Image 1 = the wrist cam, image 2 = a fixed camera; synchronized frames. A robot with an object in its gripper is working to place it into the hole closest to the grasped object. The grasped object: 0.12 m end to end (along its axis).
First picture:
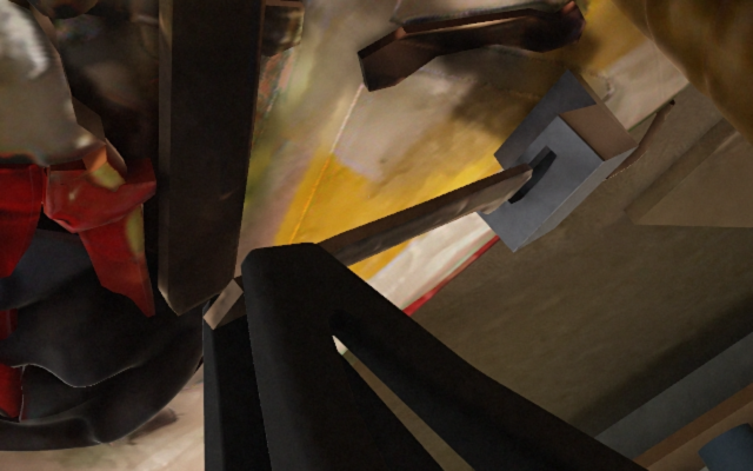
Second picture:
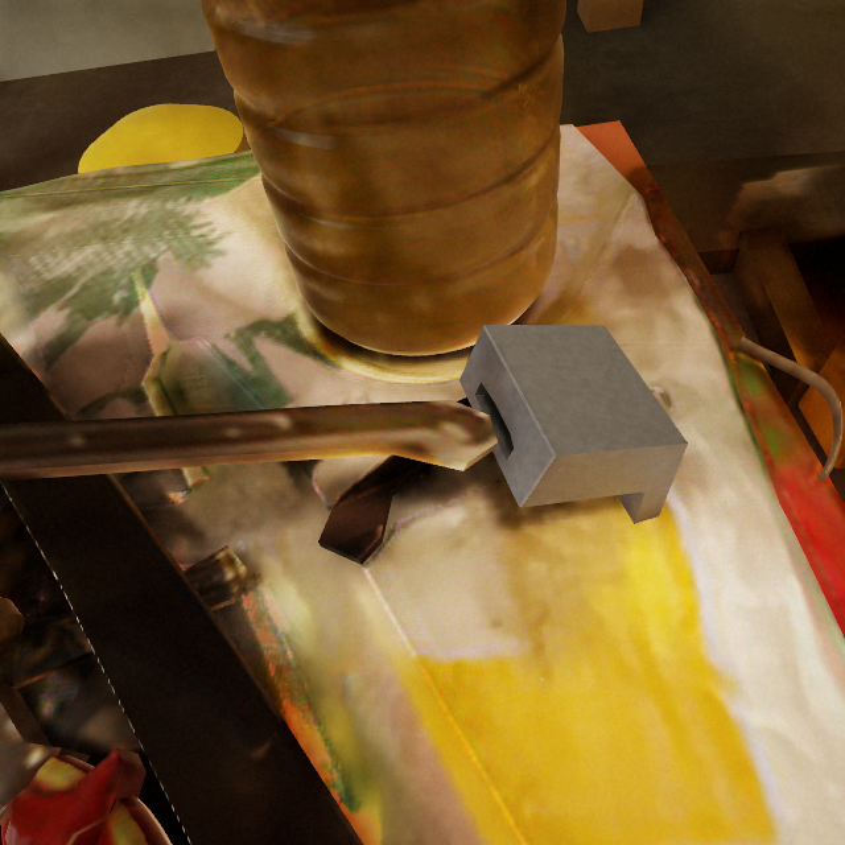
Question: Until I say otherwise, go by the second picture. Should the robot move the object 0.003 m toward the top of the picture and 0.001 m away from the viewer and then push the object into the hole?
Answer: Yes. It's already straight, so go ahead.
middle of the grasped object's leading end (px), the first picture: (520, 182)
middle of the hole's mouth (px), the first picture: (529, 176)
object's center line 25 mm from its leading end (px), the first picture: (481, 199)
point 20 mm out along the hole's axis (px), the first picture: (500, 188)
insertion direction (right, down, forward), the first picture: [0.53, -0.21, 0.82]
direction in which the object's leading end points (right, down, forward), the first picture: [0.53, -0.22, 0.82]
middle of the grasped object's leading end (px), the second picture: (493, 430)
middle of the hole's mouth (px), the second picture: (494, 418)
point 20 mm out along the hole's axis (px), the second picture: (409, 424)
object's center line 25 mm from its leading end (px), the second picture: (385, 438)
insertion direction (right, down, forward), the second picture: [0.91, -0.06, 0.40]
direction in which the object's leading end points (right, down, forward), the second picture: [0.91, -0.06, 0.41]
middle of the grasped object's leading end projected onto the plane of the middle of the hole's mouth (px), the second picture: (498, 430)
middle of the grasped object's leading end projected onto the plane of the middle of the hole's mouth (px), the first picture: (521, 182)
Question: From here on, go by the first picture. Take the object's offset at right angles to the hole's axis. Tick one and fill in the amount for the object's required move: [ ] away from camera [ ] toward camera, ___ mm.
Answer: Toward camera, 3 mm
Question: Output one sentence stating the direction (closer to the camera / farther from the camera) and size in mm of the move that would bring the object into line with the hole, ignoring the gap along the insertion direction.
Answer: Move it 3 mm closer to the camera.
